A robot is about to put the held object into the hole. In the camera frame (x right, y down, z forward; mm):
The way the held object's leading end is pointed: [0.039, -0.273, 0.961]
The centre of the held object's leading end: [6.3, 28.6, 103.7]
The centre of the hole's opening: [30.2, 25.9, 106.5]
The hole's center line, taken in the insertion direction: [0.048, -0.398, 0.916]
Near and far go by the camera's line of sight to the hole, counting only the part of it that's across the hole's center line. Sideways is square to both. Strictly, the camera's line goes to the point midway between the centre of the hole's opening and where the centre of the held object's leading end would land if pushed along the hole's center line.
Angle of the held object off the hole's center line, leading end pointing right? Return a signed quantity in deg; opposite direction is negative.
-2

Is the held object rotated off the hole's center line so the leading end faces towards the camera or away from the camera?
away

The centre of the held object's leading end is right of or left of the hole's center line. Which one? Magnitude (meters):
left, 0.0234 m
